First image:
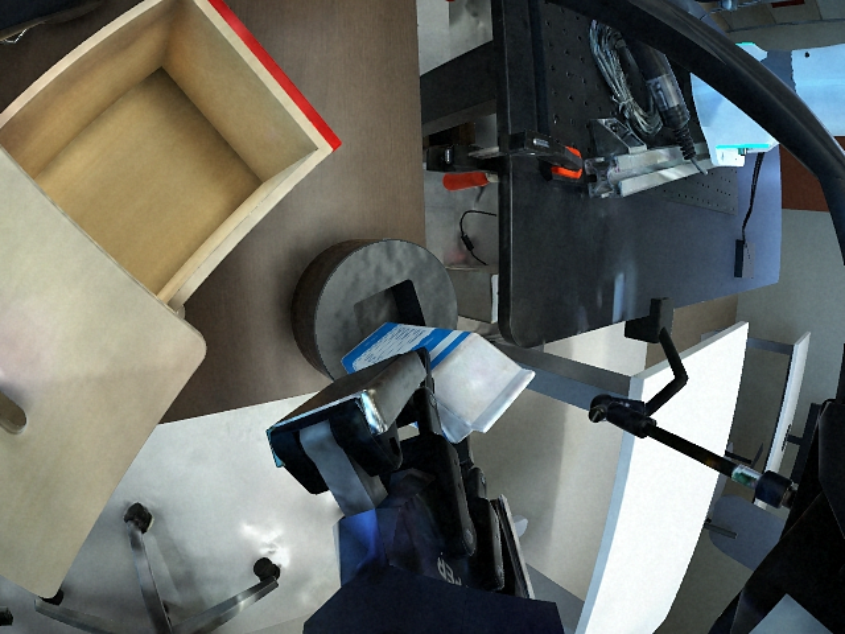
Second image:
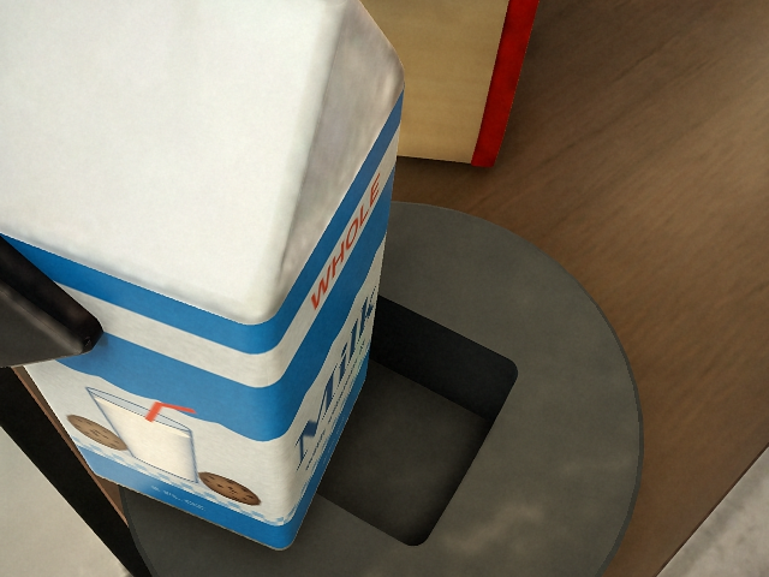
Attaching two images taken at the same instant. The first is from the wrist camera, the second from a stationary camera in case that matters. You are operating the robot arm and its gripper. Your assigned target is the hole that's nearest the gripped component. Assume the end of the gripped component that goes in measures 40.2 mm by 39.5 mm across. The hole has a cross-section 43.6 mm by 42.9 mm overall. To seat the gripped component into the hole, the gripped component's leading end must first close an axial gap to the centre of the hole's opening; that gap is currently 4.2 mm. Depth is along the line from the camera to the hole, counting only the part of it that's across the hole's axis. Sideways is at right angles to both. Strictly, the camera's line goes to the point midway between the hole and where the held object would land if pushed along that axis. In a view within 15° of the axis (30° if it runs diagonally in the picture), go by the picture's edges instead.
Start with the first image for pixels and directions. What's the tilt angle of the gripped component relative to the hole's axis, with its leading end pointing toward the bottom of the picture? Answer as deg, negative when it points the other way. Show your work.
Leading end at x=378, y=364
50 mm back along its center line: x=429, y=378
If it were straight, that would be at x=424, y=388
The difference has a component of 10.8 px toward the top of the picture
At about 1.95 px/mm, that's 10.8 / 1.95 = 5.5 mm
Its rear end leans asin(5.5 / 50) = 6° that way, so its leading end points toward the bottom of the picture
Answer: +6
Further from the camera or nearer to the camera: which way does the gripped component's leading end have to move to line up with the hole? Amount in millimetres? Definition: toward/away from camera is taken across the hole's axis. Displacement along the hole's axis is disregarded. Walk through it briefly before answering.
The first image: leading end at x=378, y=364, hole at x=392, y=322
The second image: leading end at x=235, y=421, hole at x=377, y=401
Let g be the gap along the axis, d the offset away from the first image's camera, and s the offset downward in the first image
s ≈ 27.1 mm
In the first image it looks -0.3 mm out along the axis: 0.52 g + 0.85 d - 0.08 s = -0.3
In the second image it looks -1.3 mm out along the axis: 0.43 g - 0.89 d - 0.12 s = -1.3
Solving: g = 4.0 mm, d = -0.3 mm
Answer: further, 0.3 mm
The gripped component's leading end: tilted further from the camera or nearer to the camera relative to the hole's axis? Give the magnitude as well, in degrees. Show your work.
If it were straight, the gripped component would be seen about 32° from end-on
It's seen about 32° from end-on
Its rear end leans 32 - 32 = 0°
Answer: 0 degrees
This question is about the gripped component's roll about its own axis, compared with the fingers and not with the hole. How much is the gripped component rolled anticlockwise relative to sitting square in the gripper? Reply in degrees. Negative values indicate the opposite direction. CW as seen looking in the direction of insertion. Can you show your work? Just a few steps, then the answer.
Across its leading end, its midline runs from x=355, y=385 to x=401, y=345
Square in the fingers, that would run from x=355, y=385 to x=400, y=344
So it's rolled about 2° clockwise
Answer: -2
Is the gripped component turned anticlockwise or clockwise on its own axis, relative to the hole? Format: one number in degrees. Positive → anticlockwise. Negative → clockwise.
+10
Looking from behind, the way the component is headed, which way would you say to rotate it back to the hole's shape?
Clockwise.
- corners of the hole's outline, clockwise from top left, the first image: x=351, y=305, x=411, y=277, x=429, y=338, x=374, y=368
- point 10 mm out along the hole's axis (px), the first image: x=401, y=325
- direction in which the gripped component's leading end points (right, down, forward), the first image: [-0.60, -0.05, 0.80]
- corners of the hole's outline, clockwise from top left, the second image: x=343, y=276, x=526, y=366, x=420, y=555, x=222, y=437
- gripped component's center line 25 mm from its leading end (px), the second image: x=224, y=356
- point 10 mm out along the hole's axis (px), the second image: x=375, y=377
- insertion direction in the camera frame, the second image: [0.03, 0.55, 0.83]
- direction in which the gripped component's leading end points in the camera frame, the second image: [-0.08, 0.56, 0.82]
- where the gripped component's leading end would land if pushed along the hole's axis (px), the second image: x=239, y=430
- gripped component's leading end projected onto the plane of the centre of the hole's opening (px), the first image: x=375, y=363
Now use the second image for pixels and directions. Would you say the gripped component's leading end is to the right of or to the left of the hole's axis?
left
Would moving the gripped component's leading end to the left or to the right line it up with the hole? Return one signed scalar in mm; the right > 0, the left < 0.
+27.1
